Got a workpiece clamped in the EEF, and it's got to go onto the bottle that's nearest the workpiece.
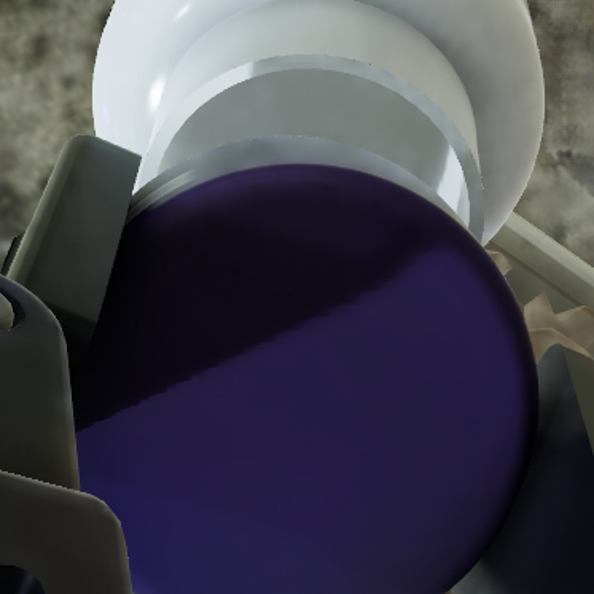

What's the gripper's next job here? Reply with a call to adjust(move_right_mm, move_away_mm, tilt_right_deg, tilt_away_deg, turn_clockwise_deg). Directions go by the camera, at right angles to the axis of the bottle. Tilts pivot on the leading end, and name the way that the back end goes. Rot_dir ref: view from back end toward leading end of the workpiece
adjust(1.4, -5.0, -6, 16, 0)

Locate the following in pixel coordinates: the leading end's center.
(283, 356)

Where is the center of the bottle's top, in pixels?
(310, 213)

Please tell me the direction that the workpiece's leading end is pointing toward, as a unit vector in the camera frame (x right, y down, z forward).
[-0.08, -0.07, 0.99]

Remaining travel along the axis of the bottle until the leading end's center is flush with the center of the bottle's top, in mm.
17 mm

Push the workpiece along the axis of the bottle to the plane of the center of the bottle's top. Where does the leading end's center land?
(292, 256)
